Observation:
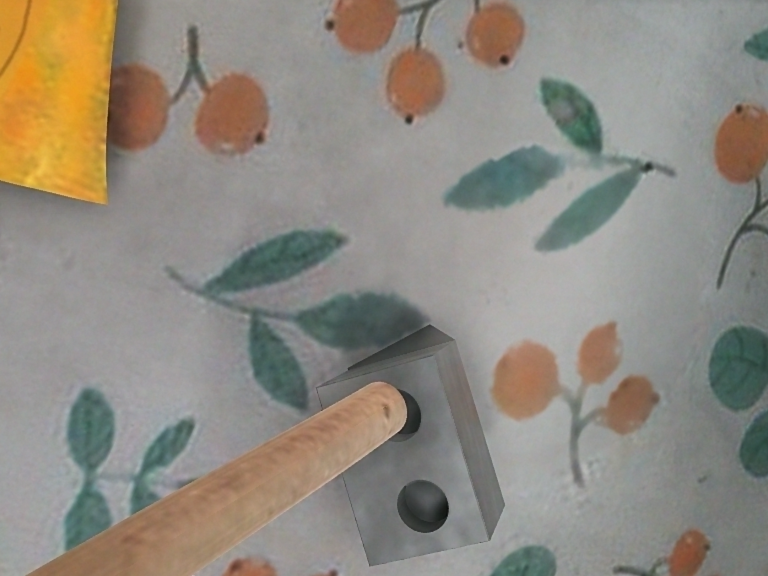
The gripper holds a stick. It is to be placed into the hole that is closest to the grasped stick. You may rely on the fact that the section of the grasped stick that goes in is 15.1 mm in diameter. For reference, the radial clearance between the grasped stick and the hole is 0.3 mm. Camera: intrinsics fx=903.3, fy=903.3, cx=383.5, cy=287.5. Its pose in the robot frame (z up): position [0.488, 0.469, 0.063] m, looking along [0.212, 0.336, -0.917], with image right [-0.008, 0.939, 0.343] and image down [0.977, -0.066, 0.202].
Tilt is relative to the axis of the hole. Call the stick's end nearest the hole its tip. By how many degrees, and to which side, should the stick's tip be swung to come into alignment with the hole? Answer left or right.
12 degrees, left
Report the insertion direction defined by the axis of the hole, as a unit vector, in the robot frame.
[0.14, 0.57, -0.81]
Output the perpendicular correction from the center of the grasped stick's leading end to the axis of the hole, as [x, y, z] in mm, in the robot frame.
[5.8, -1.2, 0.1]
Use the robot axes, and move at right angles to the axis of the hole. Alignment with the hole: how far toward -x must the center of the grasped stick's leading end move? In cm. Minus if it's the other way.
-0.6
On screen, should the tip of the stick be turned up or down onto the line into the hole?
down
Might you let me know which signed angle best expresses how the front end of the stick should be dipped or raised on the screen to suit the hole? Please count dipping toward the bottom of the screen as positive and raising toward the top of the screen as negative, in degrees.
+6°
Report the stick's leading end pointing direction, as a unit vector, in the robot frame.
[0.02, 0.72, -0.69]
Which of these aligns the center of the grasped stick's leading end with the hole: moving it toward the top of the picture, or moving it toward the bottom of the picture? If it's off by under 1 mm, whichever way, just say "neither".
Down
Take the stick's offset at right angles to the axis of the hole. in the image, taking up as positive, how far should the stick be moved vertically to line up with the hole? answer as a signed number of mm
-6 mm
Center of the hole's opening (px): [395, 415]
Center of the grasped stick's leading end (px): [383, 407]
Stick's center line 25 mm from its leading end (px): [338, 436]
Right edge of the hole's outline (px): [421, 416]
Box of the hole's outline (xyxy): [370, 388, 421, 442]
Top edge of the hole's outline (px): [395, 388]
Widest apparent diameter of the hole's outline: 54 px
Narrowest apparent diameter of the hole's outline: 50 px
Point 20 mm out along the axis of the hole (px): [377, 430]
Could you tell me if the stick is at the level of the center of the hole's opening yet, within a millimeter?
No
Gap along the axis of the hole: 1.8 cm
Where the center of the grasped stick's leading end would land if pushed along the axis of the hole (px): [399, 395]
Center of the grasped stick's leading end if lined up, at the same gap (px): [379, 428]
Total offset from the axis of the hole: 0.6 cm
